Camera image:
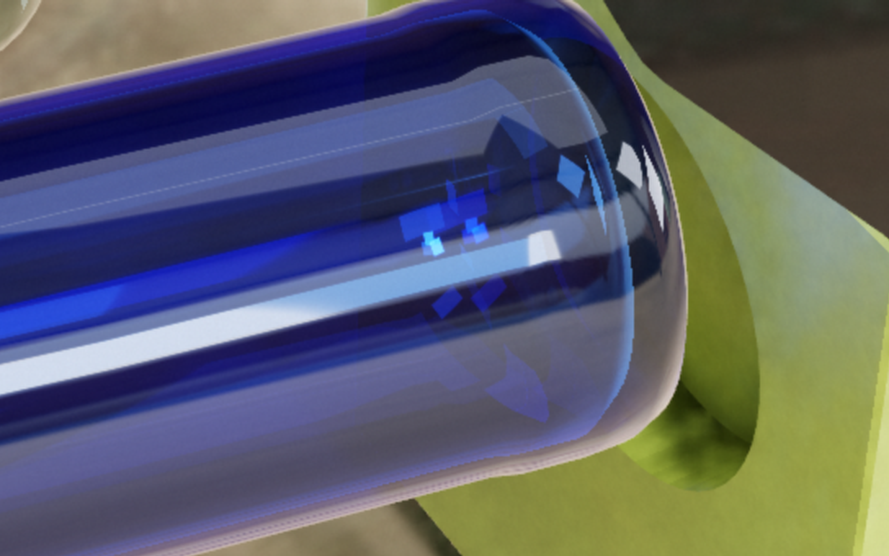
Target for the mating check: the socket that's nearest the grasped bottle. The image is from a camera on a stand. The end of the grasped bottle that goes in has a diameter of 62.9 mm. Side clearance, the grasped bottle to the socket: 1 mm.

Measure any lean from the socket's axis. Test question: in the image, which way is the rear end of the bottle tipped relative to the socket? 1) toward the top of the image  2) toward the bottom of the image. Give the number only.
1
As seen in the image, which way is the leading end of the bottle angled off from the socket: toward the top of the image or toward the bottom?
bottom
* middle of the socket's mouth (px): (623, 266)
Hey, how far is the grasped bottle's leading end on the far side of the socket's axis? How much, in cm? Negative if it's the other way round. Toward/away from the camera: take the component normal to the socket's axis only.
-1.36
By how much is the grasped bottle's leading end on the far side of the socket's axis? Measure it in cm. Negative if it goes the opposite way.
-1.36
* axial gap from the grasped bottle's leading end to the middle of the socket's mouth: 0.55 cm
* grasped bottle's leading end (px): (606, 201)
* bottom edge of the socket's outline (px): (710, 490)
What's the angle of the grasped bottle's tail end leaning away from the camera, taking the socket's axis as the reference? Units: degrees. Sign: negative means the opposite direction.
6
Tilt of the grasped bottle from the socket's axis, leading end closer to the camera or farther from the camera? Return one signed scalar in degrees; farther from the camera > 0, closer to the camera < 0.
-6
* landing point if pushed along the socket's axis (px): (641, 188)
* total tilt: 9 deg
